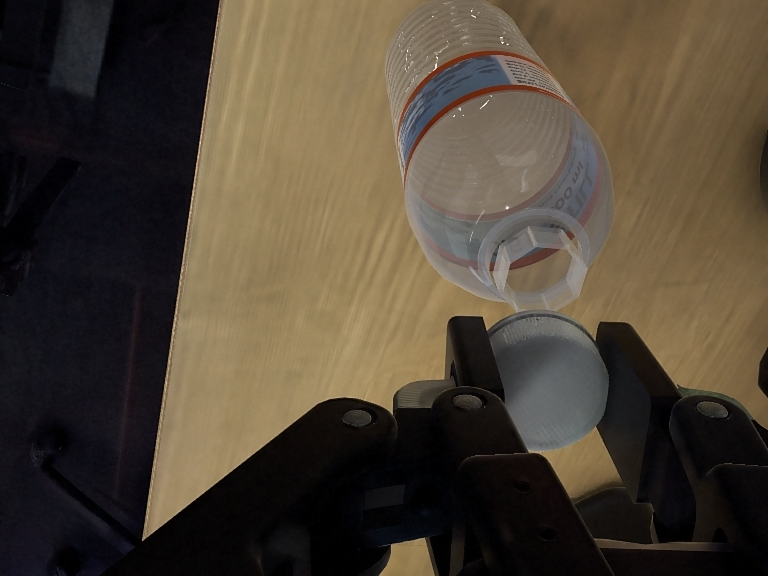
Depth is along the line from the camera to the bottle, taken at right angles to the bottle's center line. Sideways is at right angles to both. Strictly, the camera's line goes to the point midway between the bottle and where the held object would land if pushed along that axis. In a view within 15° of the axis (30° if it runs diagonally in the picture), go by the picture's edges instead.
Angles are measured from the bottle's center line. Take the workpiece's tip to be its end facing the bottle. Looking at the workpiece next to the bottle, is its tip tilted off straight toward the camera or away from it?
Its tip is tilted off away from the camera.

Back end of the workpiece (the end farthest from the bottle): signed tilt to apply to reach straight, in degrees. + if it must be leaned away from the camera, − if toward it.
14°

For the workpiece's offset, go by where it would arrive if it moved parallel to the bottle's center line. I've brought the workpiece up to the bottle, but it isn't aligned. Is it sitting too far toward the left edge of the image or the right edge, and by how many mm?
The left edge, 9.3 mm
